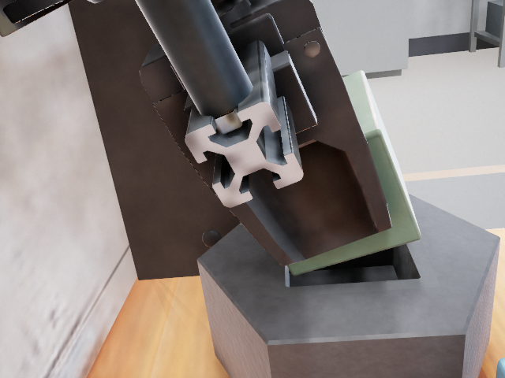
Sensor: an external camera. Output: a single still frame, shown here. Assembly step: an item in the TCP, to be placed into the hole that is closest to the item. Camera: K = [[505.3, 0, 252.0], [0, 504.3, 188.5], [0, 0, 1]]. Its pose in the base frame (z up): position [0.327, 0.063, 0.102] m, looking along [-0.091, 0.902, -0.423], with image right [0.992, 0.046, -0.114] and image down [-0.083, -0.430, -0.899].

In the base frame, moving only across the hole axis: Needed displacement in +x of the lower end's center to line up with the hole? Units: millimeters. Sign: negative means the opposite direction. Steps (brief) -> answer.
Move right ≈ -1.5 mm, along [0.99, -0.10, 0.00]
Move away from the camera ≈ 2.0 mm, along [0.10, 0.99, 0.00]
x: -1.5 × 0.99 + 2.0 × 0.1 = -1.3 mm
So: -1.3
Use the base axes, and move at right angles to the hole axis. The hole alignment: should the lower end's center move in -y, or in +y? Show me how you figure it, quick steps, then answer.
Move right ≈ -1.5 mm, along [0.99, -0.10, 0.00]
Move away from the camera ≈ 2.0 mm, along [0.10, 0.99, 0.00]
y: -1.5 × -0.1 + 2.0 × 0.99 = 2.1 mm
So: +y
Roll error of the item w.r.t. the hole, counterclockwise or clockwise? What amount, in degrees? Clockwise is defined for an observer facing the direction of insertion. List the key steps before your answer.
Across its lower end, its midline runs from (293, 236) to (409, 199)
Matched to the hole, that would run from (293, 238) to (409, 196)
So it's rolled about 4° clockwise
So: Clockwise, 4°
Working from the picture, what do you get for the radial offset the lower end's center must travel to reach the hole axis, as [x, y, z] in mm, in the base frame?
[-1.3, 2.1, 0.0]
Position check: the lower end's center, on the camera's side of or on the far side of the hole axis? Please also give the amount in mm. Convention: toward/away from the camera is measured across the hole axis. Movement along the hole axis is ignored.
Camera's side, 2.0 mm
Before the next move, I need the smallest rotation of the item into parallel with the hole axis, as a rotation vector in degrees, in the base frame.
[-8, 19, 0]
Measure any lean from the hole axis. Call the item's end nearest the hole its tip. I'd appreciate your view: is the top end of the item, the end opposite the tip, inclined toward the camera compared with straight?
Yes
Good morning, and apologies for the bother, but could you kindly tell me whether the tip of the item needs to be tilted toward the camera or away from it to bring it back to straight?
Toward
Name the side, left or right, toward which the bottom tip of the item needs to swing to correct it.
left
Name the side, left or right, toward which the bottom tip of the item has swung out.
right
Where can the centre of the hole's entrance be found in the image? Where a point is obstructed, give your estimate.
(344, 246)
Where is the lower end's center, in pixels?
(349, 218)
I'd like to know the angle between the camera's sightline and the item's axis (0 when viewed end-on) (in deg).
52°
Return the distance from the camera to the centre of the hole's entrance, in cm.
13.0 cm
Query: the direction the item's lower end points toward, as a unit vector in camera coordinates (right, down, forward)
[0.43, 0.75, 0.50]
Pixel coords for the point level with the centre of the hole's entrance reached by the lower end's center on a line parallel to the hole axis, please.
(350, 251)
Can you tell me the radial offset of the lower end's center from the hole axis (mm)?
2.5 mm
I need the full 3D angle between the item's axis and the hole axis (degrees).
21°
